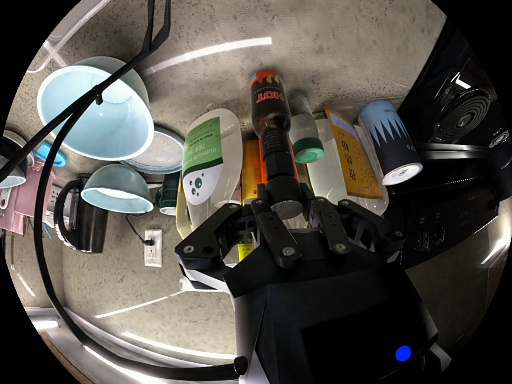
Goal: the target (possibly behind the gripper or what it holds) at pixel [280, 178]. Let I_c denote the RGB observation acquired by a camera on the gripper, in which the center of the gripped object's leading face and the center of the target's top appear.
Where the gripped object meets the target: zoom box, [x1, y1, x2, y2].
[230, 160, 330, 260]
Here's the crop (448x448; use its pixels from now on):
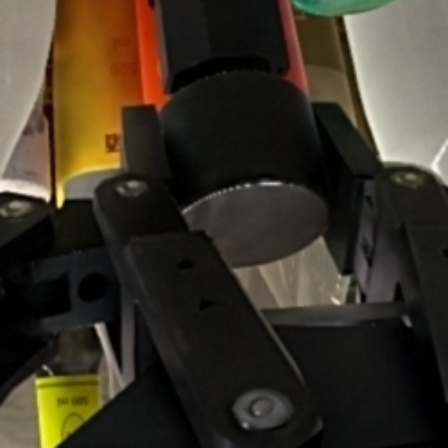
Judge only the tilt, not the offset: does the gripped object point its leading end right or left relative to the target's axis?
left
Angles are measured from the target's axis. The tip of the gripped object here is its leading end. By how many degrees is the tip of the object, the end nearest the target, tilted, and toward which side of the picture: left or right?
2° to the left
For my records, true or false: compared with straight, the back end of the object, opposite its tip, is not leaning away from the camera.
True
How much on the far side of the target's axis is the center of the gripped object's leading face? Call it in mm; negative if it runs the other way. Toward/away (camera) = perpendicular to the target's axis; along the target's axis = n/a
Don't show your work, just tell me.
-4
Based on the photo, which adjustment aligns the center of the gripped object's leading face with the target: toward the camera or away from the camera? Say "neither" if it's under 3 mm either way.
away
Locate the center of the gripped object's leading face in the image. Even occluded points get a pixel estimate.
(232, 125)
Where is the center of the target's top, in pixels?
(225, 80)
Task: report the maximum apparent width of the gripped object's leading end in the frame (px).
161
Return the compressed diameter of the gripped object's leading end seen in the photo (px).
100
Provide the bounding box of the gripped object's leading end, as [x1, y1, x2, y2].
[151, 69, 311, 172]
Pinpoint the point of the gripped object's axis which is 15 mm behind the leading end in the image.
(242, 184)
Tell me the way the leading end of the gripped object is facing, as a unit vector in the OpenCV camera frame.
[-0.06, -0.79, 0.61]
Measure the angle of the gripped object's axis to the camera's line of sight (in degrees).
52
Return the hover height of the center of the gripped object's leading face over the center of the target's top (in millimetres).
12
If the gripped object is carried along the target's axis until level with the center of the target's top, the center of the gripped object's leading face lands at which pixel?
(224, 73)
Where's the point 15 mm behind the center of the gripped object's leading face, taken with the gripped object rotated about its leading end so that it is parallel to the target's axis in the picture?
(241, 194)
